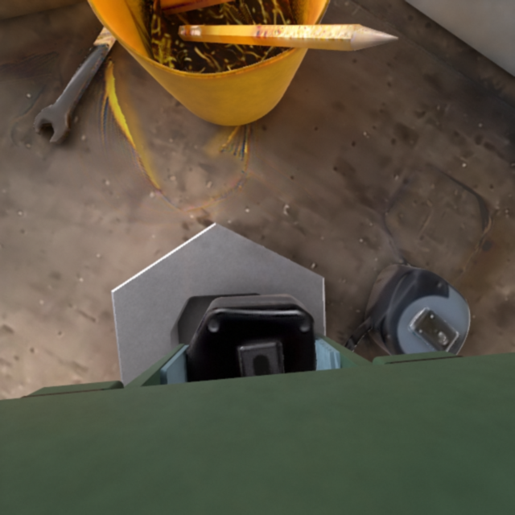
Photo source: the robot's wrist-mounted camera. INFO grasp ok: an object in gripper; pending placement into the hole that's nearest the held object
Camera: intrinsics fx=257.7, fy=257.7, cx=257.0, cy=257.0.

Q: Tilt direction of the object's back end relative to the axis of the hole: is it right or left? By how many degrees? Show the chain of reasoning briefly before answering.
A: Leading end at x=251, y=346
30 mm back along its center line: x=252, y=370
If it were straight, that would be at x=252, y=371
The difference has a component of 0.1 px left
At about 1.84 px/mm, that's 0.1 / 1.84 = 0.1 mm
Its back end leans asin(0.1 / 30) = 0° that way
Answer: 0 degrees
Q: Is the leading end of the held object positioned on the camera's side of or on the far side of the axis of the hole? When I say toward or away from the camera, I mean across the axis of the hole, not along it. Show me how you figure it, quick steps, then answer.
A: Leading end at x=251, y=346, hole at x=223, y=343
Gap along the axis ≈ 15.3 mm
Pushed straight in, it lands at x=250, y=337
Its miss has a component of 7.2 px towards the camera
Scale that way ≈ 1.35 px/mm
Offset = 7.2 / 1.35 = 5.3 mm
Answer: Camera's side
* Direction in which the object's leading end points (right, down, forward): [-0.05, -0.09, 1.00]
